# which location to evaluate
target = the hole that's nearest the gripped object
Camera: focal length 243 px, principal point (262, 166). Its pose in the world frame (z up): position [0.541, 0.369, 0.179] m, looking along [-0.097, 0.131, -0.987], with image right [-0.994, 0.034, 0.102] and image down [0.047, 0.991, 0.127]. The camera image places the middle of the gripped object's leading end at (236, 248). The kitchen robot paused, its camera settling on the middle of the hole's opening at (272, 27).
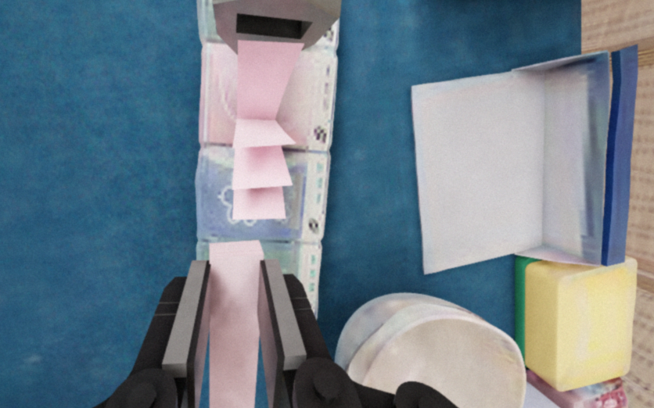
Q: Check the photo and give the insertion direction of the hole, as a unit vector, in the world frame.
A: [-0.08, -1.00, 0.00]

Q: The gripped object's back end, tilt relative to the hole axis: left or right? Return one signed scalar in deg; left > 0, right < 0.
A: 0

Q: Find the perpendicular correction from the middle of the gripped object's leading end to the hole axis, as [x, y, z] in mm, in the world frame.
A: [-8.5, 0.7, 5.5]

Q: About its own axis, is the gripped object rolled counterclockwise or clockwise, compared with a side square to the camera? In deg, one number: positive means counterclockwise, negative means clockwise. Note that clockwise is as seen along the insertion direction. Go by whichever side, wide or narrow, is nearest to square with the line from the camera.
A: -7

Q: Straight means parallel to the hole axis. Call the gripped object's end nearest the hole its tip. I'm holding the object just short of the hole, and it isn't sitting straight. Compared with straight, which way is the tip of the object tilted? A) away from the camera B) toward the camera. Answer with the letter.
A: B

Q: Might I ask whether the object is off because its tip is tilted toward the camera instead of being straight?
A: Yes

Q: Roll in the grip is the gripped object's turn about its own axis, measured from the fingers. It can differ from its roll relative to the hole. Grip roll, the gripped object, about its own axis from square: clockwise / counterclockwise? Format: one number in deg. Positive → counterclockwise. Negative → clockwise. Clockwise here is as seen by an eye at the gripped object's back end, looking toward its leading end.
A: -6

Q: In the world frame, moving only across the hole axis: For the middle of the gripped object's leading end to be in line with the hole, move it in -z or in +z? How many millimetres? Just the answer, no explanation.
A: +z, 5.5 mm

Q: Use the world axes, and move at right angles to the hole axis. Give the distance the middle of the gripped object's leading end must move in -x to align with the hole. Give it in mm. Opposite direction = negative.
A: 8.5

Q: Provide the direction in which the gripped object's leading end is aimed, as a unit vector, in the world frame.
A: [-0.08, -0.99, 0.15]

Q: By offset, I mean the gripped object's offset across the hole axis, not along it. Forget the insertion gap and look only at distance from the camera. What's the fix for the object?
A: Move it toward the camera.
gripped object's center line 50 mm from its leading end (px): (232, 353)
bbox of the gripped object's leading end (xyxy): [209, 240, 264, 258]
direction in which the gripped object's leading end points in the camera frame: [0.06, -0.96, -0.27]
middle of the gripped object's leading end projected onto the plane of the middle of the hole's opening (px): (243, 32)
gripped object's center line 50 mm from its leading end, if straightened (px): (231, 371)
